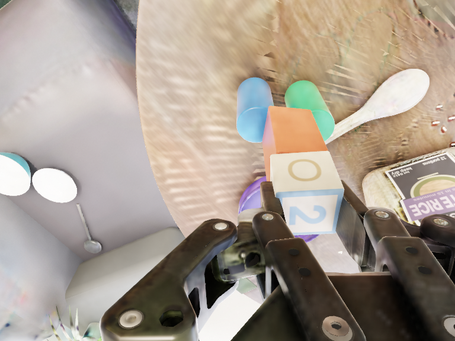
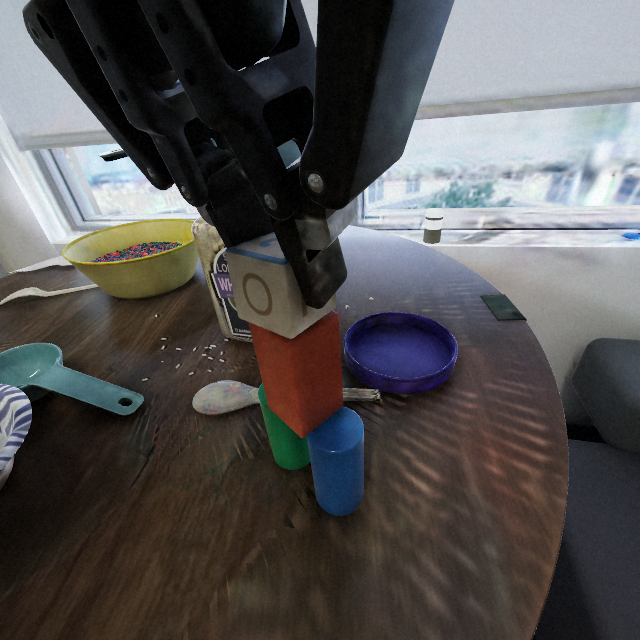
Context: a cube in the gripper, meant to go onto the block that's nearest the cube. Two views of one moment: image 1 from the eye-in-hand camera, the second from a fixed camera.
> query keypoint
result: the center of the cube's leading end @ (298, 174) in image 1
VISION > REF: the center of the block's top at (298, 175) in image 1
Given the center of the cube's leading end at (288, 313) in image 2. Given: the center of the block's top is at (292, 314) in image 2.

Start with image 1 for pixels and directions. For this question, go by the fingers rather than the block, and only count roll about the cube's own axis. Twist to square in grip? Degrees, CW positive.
+3°

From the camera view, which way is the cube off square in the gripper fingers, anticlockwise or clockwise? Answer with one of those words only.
anticlockwise

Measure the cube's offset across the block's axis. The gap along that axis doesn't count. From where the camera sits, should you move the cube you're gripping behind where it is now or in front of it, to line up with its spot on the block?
Behind

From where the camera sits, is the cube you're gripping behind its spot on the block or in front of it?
In front

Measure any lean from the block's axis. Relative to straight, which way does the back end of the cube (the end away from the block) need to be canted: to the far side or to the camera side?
Camera side

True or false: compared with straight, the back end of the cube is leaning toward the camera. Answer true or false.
false

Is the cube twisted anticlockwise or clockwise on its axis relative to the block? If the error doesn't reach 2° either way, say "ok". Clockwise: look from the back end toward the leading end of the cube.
anticlockwise

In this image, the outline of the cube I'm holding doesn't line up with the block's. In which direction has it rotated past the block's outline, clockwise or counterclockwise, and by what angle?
Counterclockwise, 11°.

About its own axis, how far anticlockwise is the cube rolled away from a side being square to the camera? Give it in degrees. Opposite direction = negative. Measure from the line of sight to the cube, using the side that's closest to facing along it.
-13
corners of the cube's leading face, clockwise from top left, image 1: (269, 153), (329, 149), (323, 193), (270, 195)
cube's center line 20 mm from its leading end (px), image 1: (304, 199)
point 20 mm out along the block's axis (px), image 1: (304, 199)
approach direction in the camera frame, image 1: [0.03, -0.58, 0.81]
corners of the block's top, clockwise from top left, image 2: (245, 316), (297, 291), (340, 312), (286, 344)
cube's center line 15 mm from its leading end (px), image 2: (284, 281)
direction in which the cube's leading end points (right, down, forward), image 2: [0.05, 0.86, 0.51]
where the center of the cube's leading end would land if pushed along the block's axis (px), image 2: (289, 318)
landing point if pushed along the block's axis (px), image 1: (297, 171)

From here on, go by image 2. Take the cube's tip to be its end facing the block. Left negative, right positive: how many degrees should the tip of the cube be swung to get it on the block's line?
2°

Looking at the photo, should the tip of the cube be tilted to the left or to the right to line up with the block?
To the right.
